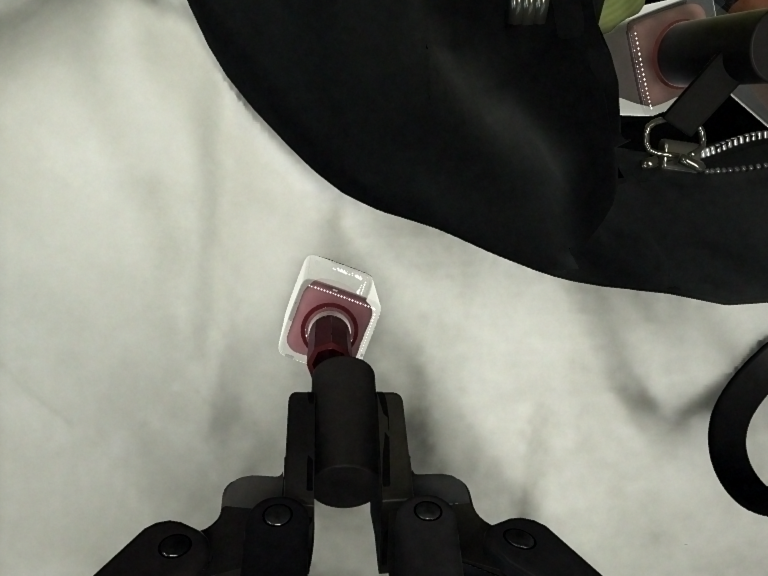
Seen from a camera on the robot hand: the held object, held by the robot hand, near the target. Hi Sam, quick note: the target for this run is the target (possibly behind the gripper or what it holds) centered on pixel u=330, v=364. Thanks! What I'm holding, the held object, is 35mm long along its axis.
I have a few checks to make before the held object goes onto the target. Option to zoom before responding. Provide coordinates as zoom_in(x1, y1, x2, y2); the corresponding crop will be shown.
zoom_in(230, 310, 440, 520)
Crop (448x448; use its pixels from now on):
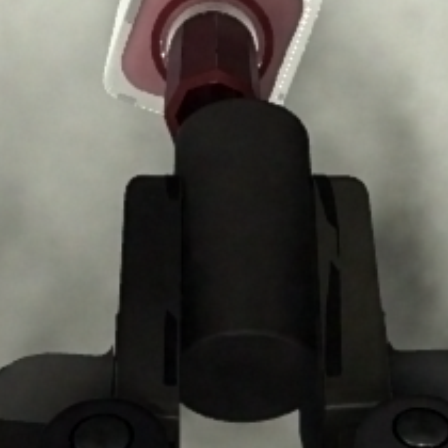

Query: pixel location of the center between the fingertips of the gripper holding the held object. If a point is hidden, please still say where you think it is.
[239, 246]

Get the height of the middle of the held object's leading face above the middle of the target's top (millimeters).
4.4 mm

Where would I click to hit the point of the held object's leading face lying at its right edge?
[309, 141]

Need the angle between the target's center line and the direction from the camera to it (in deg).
20°

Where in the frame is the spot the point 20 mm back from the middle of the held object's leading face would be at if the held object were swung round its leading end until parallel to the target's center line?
[246, 207]

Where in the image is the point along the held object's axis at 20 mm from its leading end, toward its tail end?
[244, 271]

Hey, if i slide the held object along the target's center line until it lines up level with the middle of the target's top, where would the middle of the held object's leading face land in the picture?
[241, 131]

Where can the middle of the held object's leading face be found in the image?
[242, 143]

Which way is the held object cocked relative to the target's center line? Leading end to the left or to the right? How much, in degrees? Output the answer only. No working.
Right, 1°

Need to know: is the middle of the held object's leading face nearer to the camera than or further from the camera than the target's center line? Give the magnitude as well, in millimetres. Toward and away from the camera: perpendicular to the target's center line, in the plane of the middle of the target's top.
Further, 2.1 mm

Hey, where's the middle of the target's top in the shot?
[213, 117]

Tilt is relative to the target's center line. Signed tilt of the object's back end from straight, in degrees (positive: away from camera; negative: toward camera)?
+26°

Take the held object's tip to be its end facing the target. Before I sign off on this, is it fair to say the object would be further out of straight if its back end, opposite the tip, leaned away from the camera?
Yes

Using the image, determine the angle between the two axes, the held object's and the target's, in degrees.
26°
